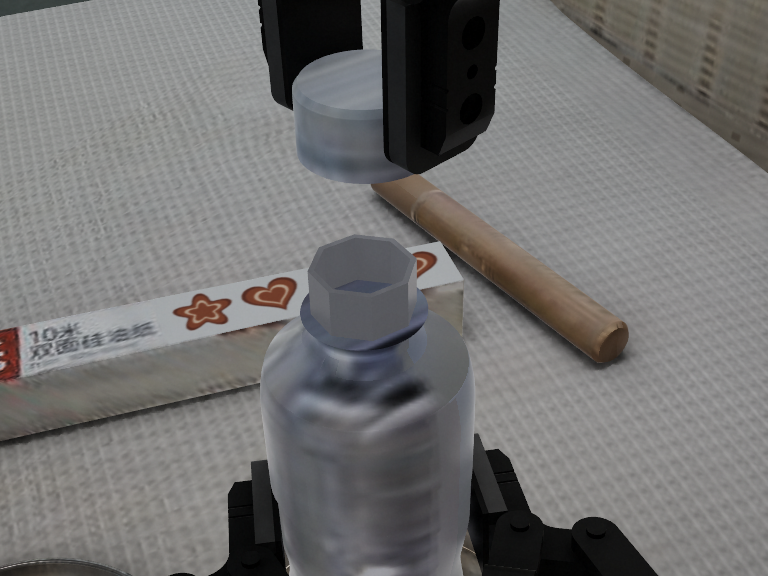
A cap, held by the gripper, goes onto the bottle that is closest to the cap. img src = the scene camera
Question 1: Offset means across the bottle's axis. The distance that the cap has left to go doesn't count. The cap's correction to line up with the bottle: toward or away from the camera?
Toward

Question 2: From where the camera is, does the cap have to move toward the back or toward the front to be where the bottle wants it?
front

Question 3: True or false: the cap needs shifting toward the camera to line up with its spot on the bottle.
True

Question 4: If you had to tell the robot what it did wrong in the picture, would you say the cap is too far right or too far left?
I'd say it's too far right.
